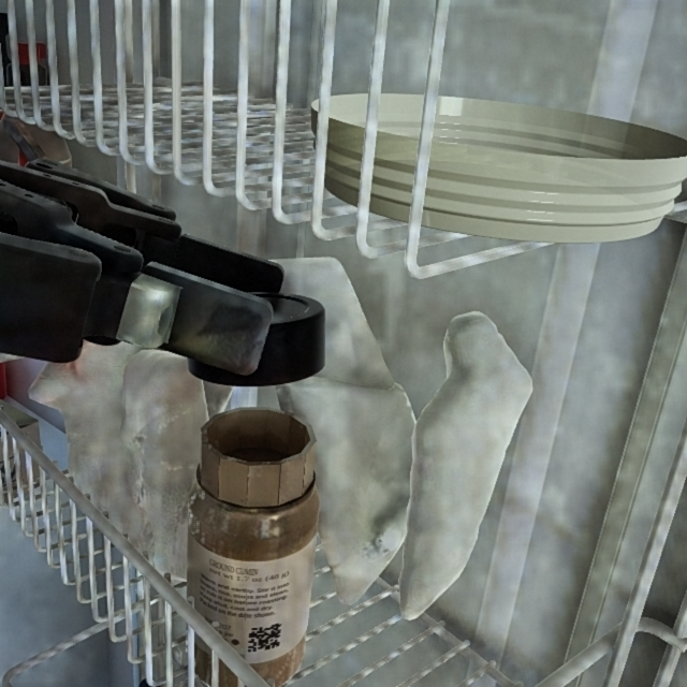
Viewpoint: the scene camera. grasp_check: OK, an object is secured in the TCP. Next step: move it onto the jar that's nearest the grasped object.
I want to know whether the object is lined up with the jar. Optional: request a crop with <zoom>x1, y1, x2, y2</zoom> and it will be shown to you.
<zoom>190, 270, 440, 520</zoom>
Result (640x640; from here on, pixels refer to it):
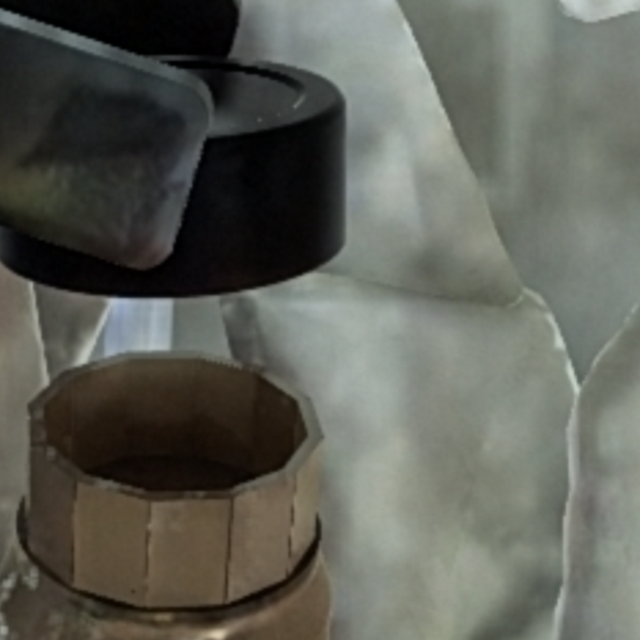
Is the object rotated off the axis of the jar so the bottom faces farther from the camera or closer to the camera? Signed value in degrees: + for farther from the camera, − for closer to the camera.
-7
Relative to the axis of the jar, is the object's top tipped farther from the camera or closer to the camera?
farther
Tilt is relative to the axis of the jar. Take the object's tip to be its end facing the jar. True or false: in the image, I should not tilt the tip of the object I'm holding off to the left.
False
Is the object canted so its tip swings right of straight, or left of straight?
Right
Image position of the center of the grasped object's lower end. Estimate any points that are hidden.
[171, 238]
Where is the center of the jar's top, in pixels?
[175, 419]
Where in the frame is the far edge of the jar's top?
[179, 347]
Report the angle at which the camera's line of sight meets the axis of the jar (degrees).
59 degrees
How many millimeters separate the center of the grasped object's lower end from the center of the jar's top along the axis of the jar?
26.5 mm
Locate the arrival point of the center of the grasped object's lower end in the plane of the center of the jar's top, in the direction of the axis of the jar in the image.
[160, 420]
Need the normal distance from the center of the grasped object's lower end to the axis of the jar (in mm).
2.0 mm
